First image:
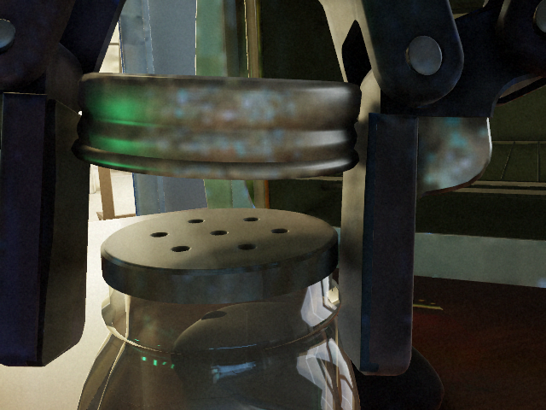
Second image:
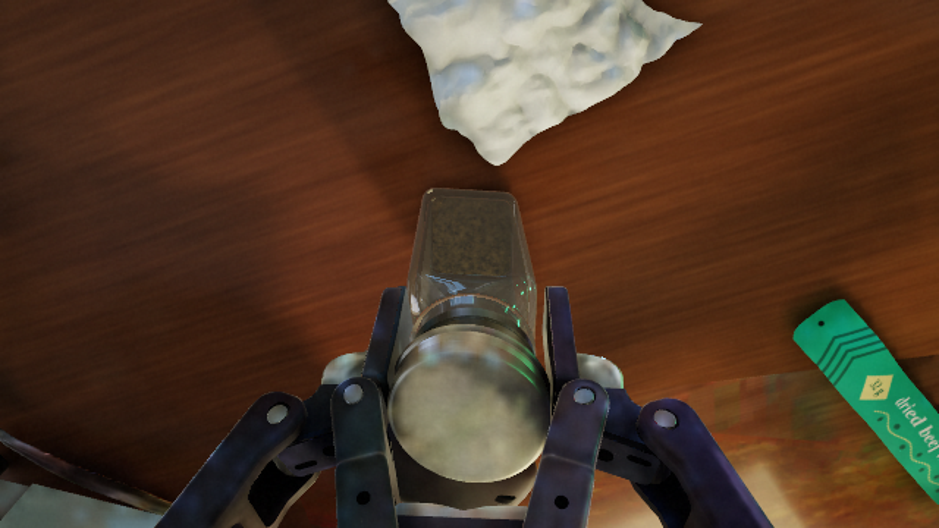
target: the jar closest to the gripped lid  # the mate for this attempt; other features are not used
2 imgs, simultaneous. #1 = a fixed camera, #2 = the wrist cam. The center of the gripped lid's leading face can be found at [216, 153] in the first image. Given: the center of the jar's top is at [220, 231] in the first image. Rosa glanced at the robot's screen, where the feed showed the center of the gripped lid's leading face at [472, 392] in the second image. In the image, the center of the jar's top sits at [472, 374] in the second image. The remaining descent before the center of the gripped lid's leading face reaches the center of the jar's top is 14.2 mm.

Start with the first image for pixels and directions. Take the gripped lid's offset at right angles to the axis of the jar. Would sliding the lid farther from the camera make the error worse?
No
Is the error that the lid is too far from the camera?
No
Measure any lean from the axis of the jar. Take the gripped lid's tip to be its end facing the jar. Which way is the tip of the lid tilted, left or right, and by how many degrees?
Left, 5 degrees
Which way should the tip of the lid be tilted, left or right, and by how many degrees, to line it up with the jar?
Right, 5 degrees
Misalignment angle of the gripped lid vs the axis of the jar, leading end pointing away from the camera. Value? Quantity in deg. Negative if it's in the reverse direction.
1
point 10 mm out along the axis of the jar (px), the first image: [216, 175]
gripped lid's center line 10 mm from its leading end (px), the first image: [217, 91]
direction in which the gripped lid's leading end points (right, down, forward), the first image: [-0.04, 0.97, 0.22]
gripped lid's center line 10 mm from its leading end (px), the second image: [470, 416]
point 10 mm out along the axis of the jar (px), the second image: [474, 395]
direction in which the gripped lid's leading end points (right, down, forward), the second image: [0.05, -0.43, 0.90]
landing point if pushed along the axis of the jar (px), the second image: [470, 362]
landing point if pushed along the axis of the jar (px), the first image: [222, 238]
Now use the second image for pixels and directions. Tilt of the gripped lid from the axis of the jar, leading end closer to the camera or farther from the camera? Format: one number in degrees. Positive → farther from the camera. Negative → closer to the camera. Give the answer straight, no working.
1
